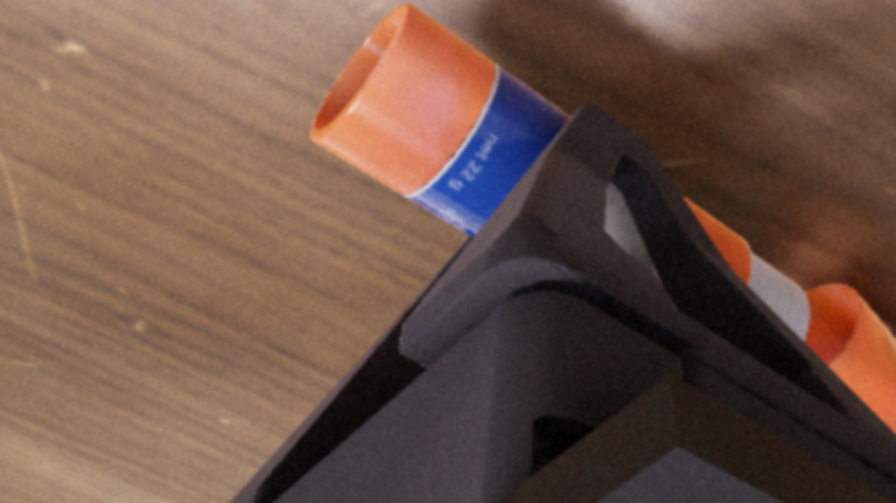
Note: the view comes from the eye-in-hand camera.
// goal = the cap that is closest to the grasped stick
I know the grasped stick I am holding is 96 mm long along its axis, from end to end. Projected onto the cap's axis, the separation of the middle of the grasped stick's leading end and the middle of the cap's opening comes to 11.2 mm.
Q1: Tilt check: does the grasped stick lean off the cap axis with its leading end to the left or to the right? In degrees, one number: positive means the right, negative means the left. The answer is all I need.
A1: 11
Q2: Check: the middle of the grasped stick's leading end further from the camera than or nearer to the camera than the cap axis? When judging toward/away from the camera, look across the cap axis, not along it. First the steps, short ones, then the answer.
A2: Leading end at (764, 334), cap at (807, 332)
Gap along the axis ≈ 11.2 mm
Pushed straight in, it lands at (796, 368)
Its miss has a component of 19.0 px nearer to the camera
Scale that way ≈ 2.78 px/mm
Offset = 19.0 / 2.78 = 6.8 mm
So: nearer
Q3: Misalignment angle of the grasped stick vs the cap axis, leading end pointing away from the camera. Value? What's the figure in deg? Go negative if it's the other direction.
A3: 7
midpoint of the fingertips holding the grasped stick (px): (566, 176)
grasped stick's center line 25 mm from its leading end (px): (676, 276)
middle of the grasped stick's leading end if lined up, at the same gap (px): (776, 298)
